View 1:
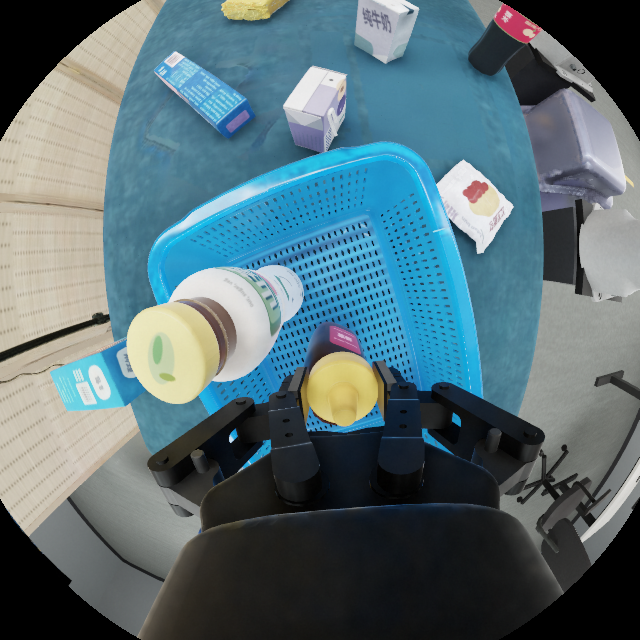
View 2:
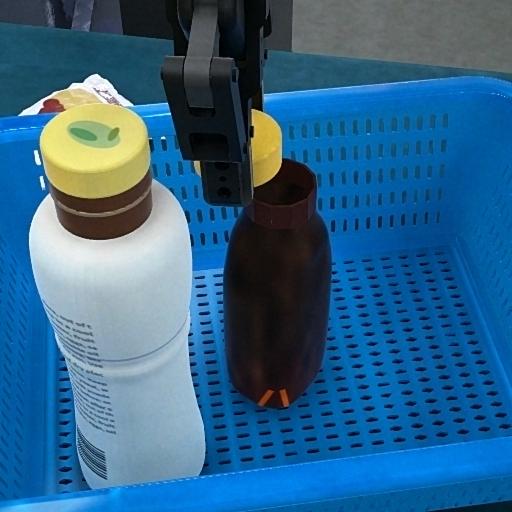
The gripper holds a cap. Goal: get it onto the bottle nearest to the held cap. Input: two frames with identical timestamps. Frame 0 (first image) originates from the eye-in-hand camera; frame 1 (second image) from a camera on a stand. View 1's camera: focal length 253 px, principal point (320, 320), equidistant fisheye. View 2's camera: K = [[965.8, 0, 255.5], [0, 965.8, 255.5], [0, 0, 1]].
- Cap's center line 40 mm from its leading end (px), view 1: (344, 418)
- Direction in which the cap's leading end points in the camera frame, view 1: [0.04, -0.20, 0.98]
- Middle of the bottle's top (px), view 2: (279, 182)
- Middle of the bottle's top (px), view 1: (336, 404)
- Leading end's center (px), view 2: (237, 160)
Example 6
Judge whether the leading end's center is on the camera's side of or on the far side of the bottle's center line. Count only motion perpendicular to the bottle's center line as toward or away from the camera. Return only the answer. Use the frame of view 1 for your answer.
Camera's side
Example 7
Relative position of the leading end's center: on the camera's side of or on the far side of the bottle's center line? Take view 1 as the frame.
Camera's side
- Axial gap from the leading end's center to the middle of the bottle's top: 7.3 mm
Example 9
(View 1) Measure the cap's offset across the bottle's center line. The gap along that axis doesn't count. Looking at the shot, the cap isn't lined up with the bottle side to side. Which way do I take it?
Left
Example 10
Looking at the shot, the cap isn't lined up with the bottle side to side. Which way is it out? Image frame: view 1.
Right
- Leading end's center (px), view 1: (341, 382)
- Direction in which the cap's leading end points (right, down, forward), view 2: [0.02, 0.70, 0.72]
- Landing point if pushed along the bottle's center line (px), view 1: (341, 377)
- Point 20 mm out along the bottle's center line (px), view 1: (336, 421)
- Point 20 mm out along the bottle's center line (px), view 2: (280, 149)
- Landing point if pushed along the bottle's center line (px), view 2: (238, 172)
